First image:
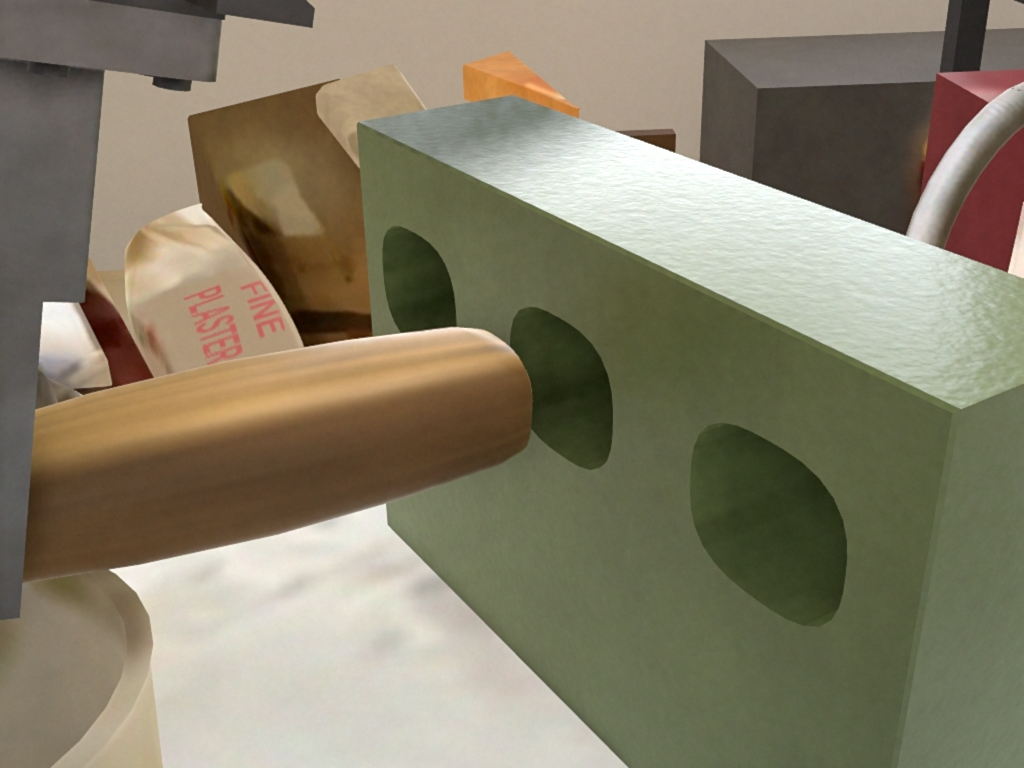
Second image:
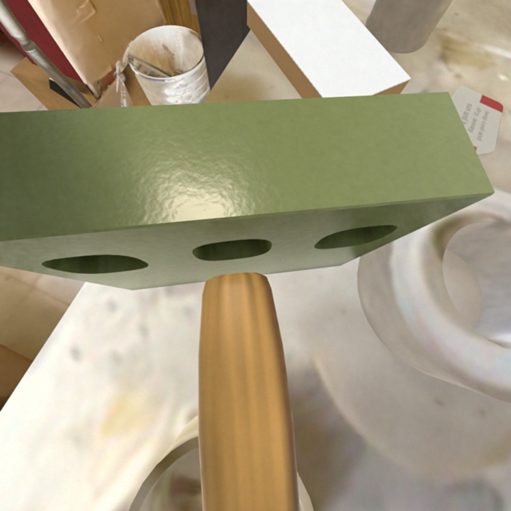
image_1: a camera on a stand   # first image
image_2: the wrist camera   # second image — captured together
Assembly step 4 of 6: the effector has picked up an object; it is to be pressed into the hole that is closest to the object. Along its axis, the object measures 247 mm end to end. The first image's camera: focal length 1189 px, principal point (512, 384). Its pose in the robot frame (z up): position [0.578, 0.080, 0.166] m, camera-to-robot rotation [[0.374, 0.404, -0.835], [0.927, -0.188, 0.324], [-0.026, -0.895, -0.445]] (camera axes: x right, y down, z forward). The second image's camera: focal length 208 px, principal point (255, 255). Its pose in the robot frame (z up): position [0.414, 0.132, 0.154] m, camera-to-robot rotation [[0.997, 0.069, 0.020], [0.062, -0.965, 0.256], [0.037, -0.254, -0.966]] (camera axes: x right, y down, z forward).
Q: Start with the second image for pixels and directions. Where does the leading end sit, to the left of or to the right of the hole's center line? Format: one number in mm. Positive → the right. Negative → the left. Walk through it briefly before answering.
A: Leading end at (236, 277), hole at (233, 251)
Gap along the axis ≈ 11.4 mm
Pushed straight in, it lands at (233, 249)
Its miss has a component of 0.5 px to the right
Scale that way ≈ 2.52 px/mm
Offset = 0.5 / 2.52 = 0.2 mm
Answer: 0.2
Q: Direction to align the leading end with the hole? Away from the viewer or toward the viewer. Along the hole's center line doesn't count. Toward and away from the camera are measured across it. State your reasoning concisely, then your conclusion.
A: The second image: leading end at (236, 277), hole at (233, 251)
The first image: leading end at (504, 388), hole at (558, 387)
Let g be the gap along the axis, d the offset away from the second image's camera, and s the offset to the right in the second image
s ≈ 0.2 mm
In the second image it looks 10.0 mm out along the axis: 0.96 g + 0.28 d = 10.0
In the first image it looks -2.7 mm across the axis (down is positive): 0.84 d + 0.55 s = -2.7
Solving: g = 11.4 mm, d = -3.3 mm
Answer: away
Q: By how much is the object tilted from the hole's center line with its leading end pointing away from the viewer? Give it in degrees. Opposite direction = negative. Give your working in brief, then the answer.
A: Leading end at (236, 277)
50 mm back along its center line: (247, 438)
If it were straight, that would be at (252, 432)
The difference has a component of 5.3 px toward the viewer
At about 1.85 px/mm, that's 5.3 / 1.85 = 2.9 mm
Its back end leans asin(2.9 / 50) = 3° that way, so its leading end points away from the viewer
Answer: 3
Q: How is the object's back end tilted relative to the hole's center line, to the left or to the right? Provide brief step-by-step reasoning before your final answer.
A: Leading end at (236, 277)
50 mm back along its center line: (247, 438)
If it were straight, that would be at (252, 432)
The difference has a component of 5.6 px to the left
At about 3.25 px/mm, that's 5.6 / 3.25 = 1.7 mm
Its back end leans asin(1.7 / 50) = 2° that way, so its leading end points to the right
Answer: left
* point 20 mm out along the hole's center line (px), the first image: (460, 418)
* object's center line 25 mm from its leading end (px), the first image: (368, 419)
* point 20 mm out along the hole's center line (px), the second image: (238, 301)
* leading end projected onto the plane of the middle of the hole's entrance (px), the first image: (559, 371)
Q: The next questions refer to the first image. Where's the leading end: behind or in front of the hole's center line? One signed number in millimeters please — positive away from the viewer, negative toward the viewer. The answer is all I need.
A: -2.0
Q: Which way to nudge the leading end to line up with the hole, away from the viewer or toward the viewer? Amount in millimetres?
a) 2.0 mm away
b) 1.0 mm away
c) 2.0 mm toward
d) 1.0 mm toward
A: a
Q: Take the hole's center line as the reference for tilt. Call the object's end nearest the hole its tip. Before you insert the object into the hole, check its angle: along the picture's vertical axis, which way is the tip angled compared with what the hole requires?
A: Down
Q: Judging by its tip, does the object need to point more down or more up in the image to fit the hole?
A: up
